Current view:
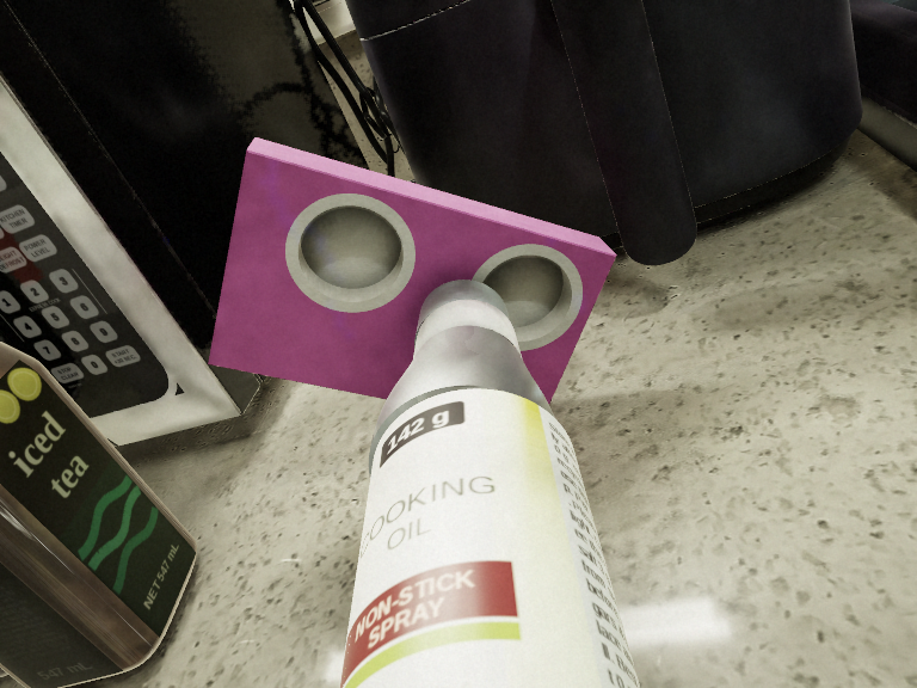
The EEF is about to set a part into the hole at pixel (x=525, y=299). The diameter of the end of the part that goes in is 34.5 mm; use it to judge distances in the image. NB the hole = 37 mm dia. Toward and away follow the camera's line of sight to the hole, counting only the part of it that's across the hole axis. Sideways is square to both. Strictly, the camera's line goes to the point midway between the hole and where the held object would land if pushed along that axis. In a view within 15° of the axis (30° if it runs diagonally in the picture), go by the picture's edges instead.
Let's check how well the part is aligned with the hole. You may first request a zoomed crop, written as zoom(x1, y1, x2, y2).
zoom(180, 160, 600, 580)
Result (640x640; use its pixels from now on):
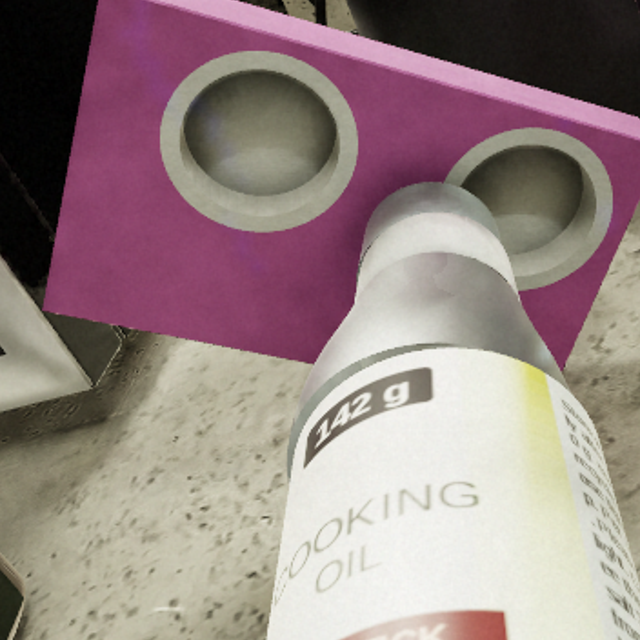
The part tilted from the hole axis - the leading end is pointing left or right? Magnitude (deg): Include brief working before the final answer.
Leading end at [431, 240]
50 mm back along its center line: [438, 349]
If it were straight, that would be at [466, 347]
The difference has a component of 26.5 px left
At about 4.84 px/mm, that's 26.5 / 4.84 = 5.5 mm
Its rear end leans asin(5.5 / 50) = 6° that way, so its leading end points right
Answer: 6° right
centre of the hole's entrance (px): [524, 212]
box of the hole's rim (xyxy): [452, 144, 596, 276]
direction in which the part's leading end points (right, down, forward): [-0.02, -0.48, 0.88]
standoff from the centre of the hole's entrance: 2.0 mm
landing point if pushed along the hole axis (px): [430, 237]
